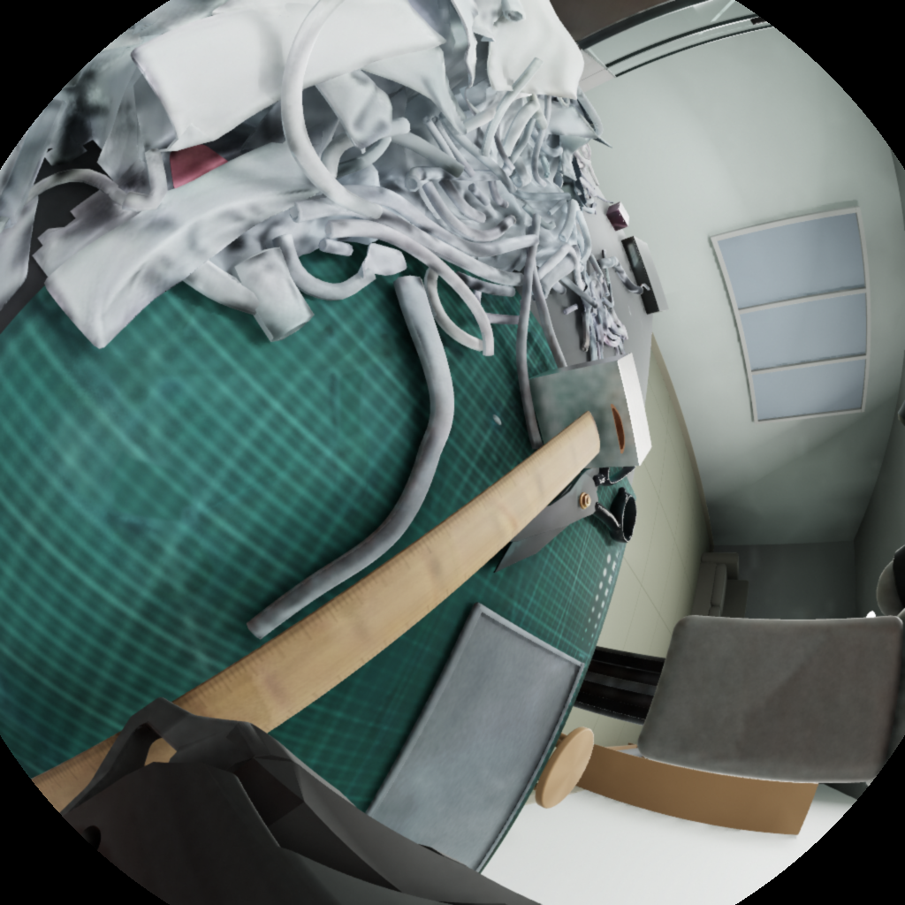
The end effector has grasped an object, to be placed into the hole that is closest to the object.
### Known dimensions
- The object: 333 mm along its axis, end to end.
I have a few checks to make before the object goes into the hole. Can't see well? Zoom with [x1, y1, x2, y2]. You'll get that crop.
[500, 350, 670, 520]
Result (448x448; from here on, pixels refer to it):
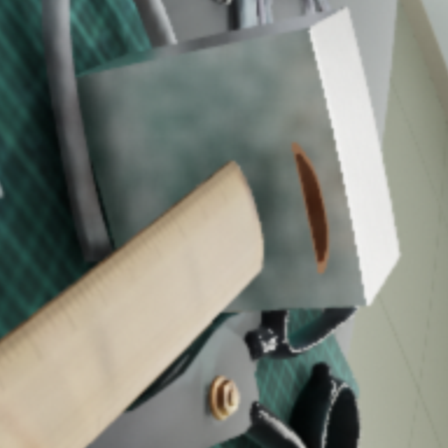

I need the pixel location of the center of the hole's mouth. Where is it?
(315, 208)

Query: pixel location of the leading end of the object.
(251, 215)

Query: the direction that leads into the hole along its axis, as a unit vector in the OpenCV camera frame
[0.66, -0.37, 0.65]

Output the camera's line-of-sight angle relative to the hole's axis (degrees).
26.0°

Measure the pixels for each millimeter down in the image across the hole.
3.9

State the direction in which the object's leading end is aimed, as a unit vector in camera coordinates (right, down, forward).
[0.68, -0.41, 0.60]

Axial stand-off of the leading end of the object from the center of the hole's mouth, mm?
18.5 mm

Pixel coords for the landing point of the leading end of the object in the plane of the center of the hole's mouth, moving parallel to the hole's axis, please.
(278, 190)

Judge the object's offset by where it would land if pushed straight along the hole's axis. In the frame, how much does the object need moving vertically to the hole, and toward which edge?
1.4 mm, toward the bottom edge

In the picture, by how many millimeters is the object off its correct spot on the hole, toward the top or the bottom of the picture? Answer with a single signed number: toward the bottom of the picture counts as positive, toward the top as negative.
-1.4 mm

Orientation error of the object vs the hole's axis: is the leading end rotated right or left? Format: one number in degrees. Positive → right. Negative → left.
+1.7

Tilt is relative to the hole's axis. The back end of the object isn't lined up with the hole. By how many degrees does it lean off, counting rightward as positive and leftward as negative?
-1.7°

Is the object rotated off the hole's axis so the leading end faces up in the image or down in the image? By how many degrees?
Up, 3.4°

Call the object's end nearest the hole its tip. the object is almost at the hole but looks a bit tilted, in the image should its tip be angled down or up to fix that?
its tip should be angled down.
